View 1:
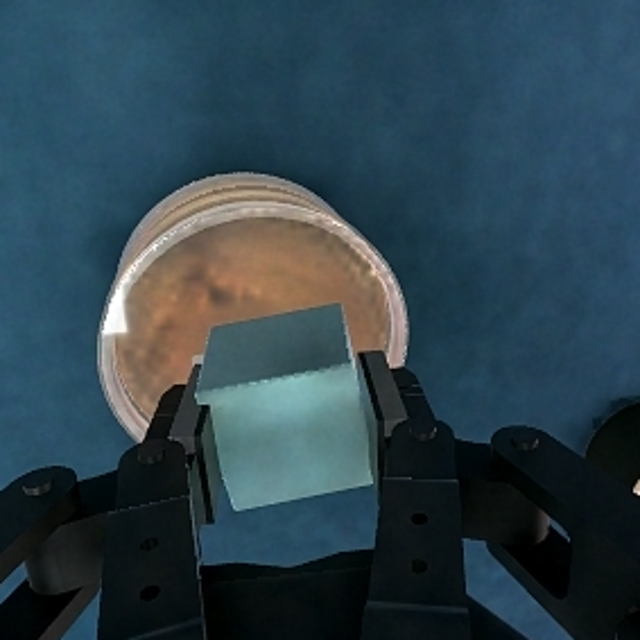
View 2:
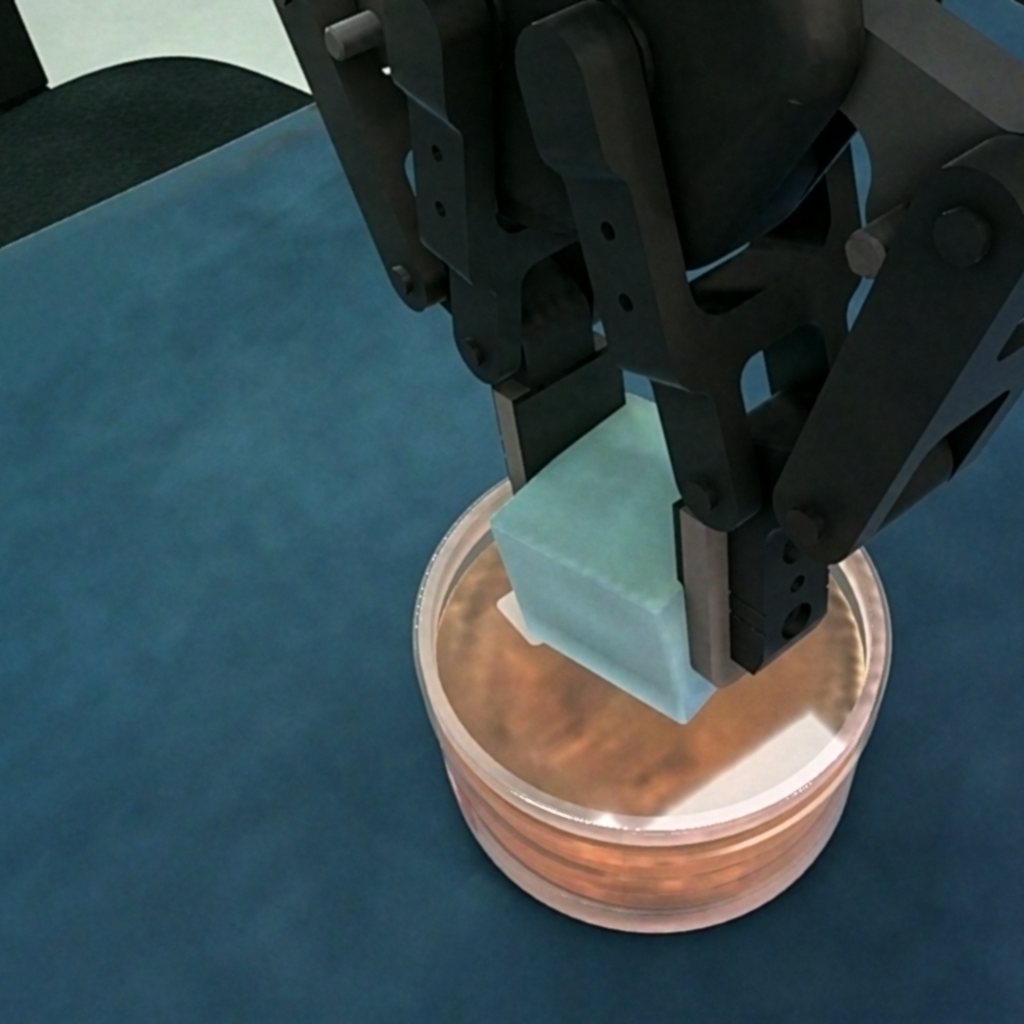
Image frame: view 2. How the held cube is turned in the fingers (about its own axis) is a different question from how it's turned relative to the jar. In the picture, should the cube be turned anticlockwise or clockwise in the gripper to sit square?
clockwise

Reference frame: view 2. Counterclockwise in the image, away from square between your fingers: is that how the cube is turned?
Yes

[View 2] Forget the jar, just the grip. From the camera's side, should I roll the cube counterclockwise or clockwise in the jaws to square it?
clockwise

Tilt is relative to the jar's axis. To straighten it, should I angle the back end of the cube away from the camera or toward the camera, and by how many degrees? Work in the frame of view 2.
Toward the camera, 5 degrees

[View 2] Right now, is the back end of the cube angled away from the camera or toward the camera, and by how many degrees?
Away from the camera, 5 degrees

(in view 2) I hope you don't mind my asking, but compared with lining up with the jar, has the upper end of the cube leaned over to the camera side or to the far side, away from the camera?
Far side

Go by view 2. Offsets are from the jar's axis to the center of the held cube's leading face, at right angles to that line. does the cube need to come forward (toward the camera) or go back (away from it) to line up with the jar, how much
back, 4.9 mm

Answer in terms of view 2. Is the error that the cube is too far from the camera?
No

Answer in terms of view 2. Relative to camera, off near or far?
Near

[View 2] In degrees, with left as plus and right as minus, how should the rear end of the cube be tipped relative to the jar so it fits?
-9°

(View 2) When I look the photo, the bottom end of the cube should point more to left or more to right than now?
left

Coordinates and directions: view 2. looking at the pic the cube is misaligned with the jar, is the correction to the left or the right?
to the left

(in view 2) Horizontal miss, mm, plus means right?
3.5 mm

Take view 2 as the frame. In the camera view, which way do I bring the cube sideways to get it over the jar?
To the left
